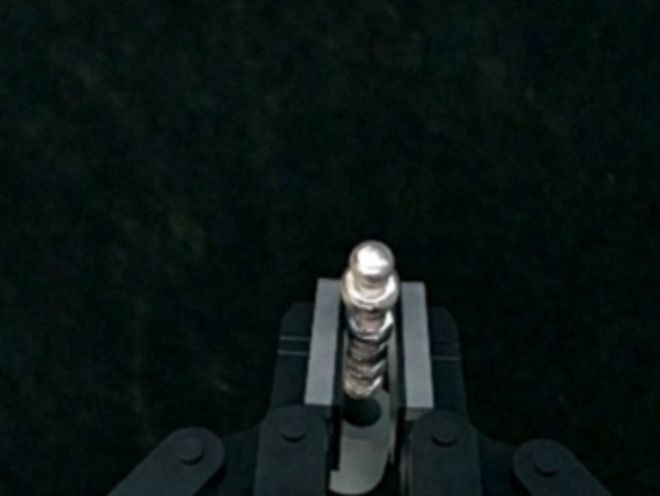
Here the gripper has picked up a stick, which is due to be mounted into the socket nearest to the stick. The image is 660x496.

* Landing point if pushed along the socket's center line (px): [359, 395]
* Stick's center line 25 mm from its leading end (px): [364, 352]
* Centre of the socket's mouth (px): [360, 409]
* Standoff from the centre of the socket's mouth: 6.2 mm

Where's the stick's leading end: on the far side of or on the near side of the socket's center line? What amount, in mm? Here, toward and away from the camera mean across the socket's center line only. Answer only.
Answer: Far side, 5.3 mm

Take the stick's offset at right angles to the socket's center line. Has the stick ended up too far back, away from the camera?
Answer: Yes
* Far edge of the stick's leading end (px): [366, 362]
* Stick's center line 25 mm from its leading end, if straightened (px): [375, 318]

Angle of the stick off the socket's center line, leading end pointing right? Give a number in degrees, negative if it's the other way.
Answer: 2

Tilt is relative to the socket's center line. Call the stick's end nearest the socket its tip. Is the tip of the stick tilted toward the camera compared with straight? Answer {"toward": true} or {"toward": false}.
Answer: {"toward": false}

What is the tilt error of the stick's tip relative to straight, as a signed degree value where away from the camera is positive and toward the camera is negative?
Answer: +25°
